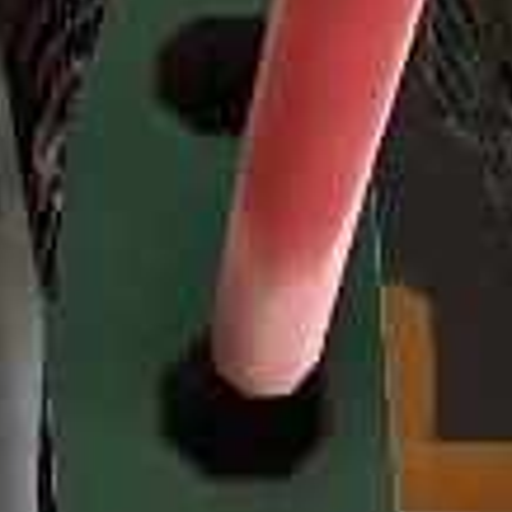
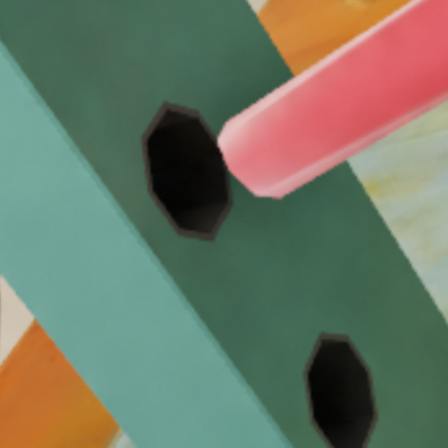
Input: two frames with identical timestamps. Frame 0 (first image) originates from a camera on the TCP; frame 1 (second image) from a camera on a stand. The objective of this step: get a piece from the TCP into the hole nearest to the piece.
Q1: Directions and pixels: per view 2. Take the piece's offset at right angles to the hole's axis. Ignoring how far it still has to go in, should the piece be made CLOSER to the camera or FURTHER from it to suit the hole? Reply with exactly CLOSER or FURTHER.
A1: FURTHER

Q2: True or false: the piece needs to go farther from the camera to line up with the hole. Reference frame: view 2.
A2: True

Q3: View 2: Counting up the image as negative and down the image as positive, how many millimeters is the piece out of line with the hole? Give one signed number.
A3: +0.7 mm

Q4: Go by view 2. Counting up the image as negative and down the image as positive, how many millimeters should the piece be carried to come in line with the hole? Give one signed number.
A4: -0.7 mm

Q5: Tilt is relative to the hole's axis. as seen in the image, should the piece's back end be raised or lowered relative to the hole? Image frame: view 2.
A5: it should be lowered.

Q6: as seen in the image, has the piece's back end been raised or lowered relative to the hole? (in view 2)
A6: it's been raised.

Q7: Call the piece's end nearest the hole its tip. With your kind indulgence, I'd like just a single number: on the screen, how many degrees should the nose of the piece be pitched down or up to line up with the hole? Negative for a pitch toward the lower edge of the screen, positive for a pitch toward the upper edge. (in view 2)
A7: +14°

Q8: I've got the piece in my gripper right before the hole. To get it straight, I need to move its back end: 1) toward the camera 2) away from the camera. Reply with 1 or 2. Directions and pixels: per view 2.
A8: 2

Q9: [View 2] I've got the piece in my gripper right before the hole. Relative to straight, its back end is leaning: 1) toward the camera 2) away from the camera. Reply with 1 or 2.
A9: 1

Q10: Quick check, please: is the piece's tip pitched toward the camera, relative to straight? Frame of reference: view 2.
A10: No
